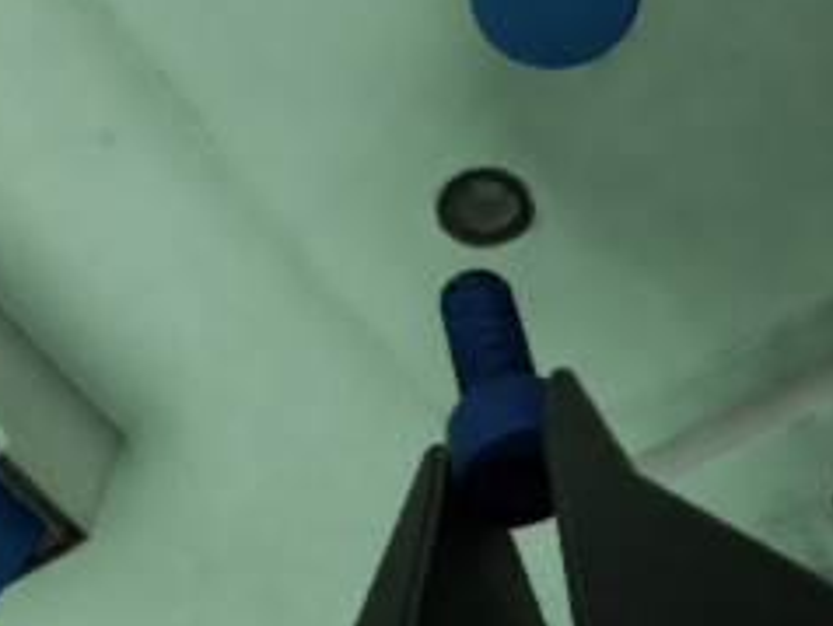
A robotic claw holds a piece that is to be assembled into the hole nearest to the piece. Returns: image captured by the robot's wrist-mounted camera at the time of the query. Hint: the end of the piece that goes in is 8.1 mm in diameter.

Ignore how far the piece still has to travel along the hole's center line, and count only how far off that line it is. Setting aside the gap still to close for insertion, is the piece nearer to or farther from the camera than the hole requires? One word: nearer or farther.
nearer

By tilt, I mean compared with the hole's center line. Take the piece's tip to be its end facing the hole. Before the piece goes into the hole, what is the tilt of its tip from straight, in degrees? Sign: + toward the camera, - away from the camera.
+2°

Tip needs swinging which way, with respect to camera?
Away from the camera.

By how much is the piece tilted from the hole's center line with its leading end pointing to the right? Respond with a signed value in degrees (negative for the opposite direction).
-10

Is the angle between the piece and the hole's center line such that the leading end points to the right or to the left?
Left

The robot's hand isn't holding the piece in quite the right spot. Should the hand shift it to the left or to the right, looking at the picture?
It should shift it to the right.

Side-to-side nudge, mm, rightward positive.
1 mm
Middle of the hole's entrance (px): [485, 208]
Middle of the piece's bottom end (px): [475, 297]
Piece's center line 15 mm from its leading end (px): [499, 387]
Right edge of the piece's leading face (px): [511, 293]
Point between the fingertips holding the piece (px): [533, 452]
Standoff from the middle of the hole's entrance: 29 mm
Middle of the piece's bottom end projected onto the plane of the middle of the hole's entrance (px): [476, 162]
